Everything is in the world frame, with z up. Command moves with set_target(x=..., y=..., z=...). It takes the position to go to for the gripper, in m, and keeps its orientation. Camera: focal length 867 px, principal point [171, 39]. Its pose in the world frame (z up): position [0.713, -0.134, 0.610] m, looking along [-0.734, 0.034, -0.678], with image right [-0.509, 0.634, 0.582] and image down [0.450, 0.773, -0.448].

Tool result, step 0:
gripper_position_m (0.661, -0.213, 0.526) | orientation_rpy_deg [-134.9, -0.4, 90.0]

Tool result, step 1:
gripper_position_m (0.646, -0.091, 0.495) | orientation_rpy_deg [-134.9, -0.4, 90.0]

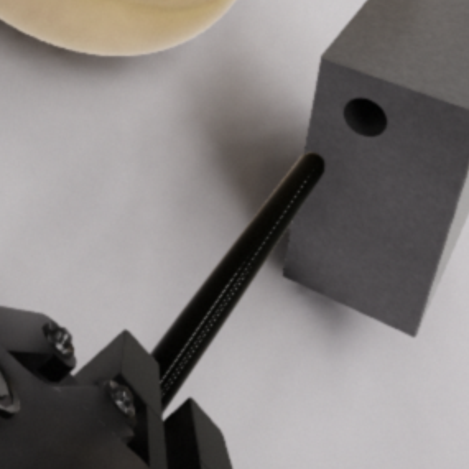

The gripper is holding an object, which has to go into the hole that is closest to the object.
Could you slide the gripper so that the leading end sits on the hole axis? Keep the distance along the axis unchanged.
set_target(x=0.646, y=-0.089, z=0.500)
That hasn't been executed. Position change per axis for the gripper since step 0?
(-0.015, 0.122, -0.031)
